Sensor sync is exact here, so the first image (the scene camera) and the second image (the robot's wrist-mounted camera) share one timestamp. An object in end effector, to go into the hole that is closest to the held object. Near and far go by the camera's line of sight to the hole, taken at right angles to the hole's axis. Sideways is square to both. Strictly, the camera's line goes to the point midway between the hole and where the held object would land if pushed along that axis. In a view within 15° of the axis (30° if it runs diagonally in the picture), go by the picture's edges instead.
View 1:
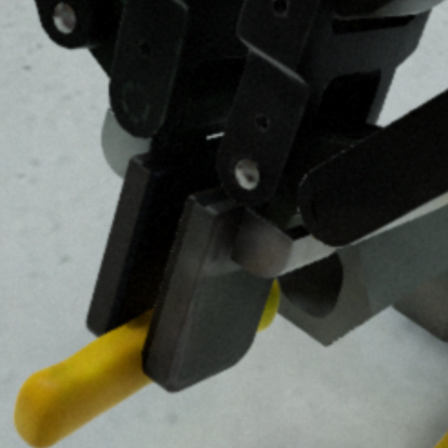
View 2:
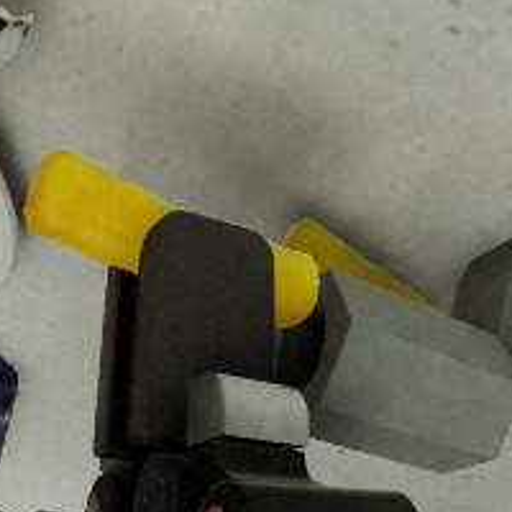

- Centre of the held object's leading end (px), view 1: (264, 291)
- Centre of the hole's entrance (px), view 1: (309, 273)
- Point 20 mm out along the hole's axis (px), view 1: (234, 314)
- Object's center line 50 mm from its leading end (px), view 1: (42, 408)
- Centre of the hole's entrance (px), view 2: (300, 346)
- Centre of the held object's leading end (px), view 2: (306, 295)
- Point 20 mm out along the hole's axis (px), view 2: (207, 312)
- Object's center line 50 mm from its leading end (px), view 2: (53, 191)
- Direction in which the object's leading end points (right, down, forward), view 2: [0.85, 0.39, 0.34]
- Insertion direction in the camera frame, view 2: [0.86, 0.39, 0.32]
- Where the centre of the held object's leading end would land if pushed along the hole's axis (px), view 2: (323, 302)
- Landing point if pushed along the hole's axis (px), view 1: (278, 284)
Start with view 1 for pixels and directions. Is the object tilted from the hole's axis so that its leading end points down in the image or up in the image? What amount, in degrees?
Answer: Down, 1°
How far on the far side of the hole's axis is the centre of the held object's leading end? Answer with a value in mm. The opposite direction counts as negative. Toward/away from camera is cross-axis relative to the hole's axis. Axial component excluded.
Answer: 9.3
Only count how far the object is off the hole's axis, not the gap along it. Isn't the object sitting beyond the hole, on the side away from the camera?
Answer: Yes
